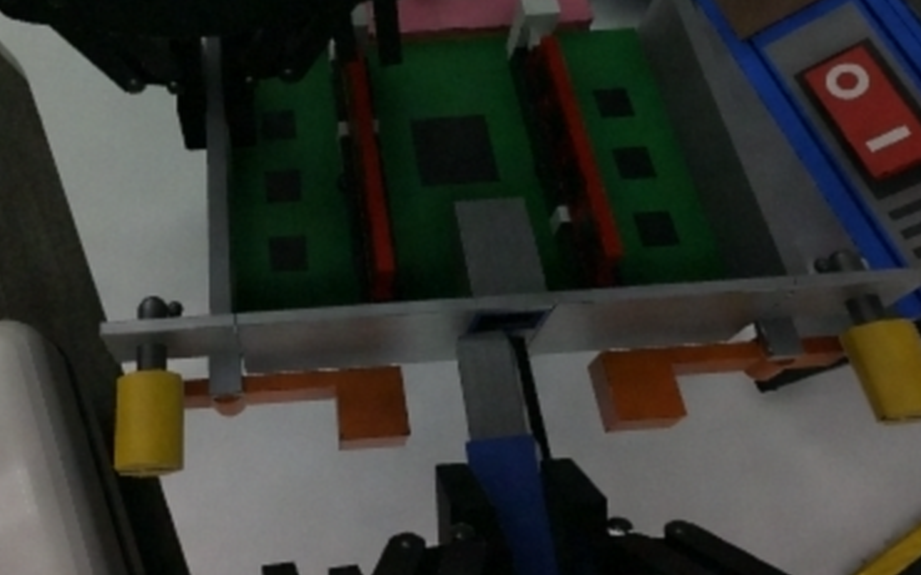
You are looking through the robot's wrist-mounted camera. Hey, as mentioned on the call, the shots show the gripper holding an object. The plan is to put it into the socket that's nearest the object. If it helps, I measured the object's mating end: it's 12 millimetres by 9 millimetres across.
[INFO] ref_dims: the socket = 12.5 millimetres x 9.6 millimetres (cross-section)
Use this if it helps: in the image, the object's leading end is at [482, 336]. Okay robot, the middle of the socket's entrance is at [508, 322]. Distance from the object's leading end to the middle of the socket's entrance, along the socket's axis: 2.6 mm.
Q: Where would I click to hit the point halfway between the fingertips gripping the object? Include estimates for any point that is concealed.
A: [505, 503]
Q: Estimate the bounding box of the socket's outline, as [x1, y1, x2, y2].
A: [476, 312, 542, 331]
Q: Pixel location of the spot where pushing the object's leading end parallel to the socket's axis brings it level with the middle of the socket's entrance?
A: [480, 325]
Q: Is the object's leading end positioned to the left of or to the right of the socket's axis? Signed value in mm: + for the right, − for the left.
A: -6.3
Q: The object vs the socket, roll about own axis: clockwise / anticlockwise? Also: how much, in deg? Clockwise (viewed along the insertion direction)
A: Anticlockwise, 20°
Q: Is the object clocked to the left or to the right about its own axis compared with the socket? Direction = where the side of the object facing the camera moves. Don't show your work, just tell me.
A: Left
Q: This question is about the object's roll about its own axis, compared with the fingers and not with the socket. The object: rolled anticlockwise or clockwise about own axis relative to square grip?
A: Anticlockwise
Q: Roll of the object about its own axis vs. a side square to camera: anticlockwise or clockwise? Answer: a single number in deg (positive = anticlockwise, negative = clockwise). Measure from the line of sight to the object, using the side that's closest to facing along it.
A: +7
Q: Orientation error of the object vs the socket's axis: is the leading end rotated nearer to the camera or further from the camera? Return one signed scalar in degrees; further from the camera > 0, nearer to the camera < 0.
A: +1
